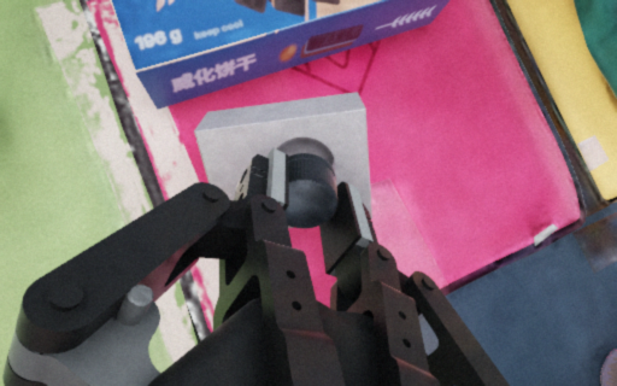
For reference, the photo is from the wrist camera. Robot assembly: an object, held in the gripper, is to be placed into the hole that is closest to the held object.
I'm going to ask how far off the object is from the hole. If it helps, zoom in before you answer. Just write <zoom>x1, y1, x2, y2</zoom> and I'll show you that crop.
<zoom>220, 90, 390, 260</zoom>
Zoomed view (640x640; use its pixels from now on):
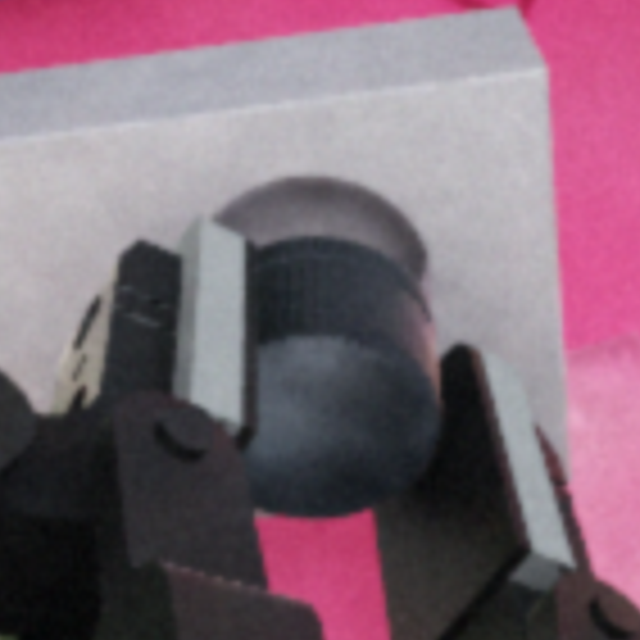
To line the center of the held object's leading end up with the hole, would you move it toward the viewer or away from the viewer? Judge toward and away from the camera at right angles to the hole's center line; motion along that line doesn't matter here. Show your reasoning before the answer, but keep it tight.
Leading end at [315, 334], hole at [309, 292]
Gap along the axis ≈ 20.2 mm
Pushed straight in, it lands at [313, 264]
Its miss has a component of 27.6 px toward the viewer
Scale that way ≈ 7.02 px/mm
Offset = 27.6 / 7.02 = 3.9 mm
Answer: away
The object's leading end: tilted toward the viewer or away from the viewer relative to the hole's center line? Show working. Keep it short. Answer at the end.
If it were straight, the object would be seen about 27° from end-on
It's seen about 37° from end-on
Its tail end leans 37 - 27 = 10° away from the viewer, so its leading end points toward the viewer
Answer: toward
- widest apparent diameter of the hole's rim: 246 px
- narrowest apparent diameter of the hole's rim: 222 px
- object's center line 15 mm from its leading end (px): [316, 416]
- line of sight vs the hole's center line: 25°
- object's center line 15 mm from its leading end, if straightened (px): [316, 396]
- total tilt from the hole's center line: 10°
